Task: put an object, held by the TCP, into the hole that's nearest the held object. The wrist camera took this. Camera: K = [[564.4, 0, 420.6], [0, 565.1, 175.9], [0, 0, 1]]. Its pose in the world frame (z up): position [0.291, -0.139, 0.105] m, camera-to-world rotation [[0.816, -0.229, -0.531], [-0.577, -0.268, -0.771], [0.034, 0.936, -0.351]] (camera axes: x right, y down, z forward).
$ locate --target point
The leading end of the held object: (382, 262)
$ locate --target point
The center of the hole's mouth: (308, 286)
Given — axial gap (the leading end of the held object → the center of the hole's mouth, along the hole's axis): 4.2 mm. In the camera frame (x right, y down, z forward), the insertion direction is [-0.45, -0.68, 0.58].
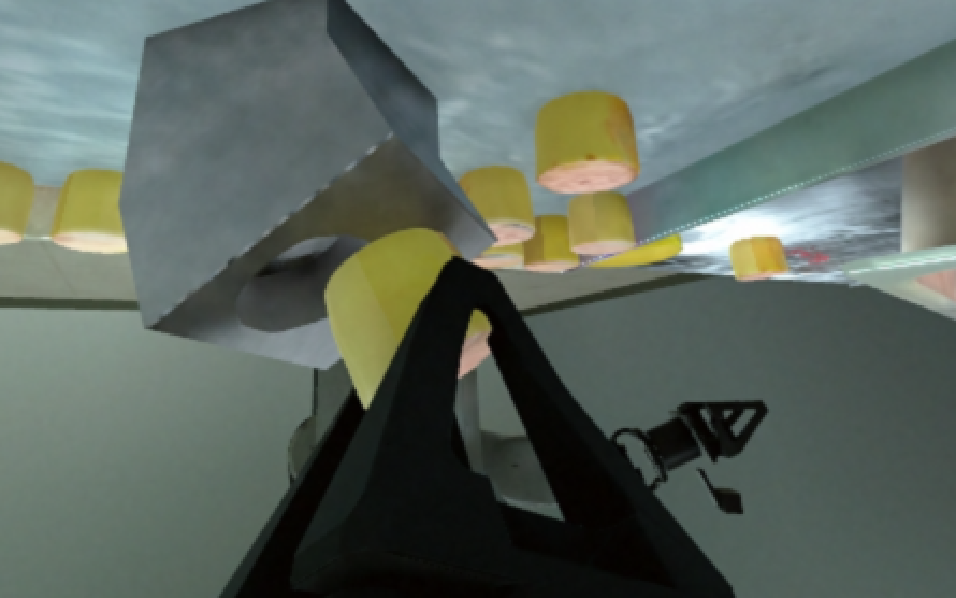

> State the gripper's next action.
Swing the object's back end 7 degrees to the near side, pivoting on its leading end. Move the object 0.0200 m left and 0.0008 m to the far side. Then guide it straight in.

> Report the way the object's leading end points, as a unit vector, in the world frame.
[-0.45, 0.10, -0.89]

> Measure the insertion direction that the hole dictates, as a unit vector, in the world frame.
[-0.52, 0.00, -0.85]

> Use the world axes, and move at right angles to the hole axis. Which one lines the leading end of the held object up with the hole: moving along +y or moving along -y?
+y

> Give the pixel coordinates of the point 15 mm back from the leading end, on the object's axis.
(407, 311)

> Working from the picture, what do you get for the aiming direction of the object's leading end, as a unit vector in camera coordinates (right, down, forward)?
[-0.45, -0.76, 0.48]

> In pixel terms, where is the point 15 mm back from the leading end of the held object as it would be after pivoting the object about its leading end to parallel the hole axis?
(407, 308)
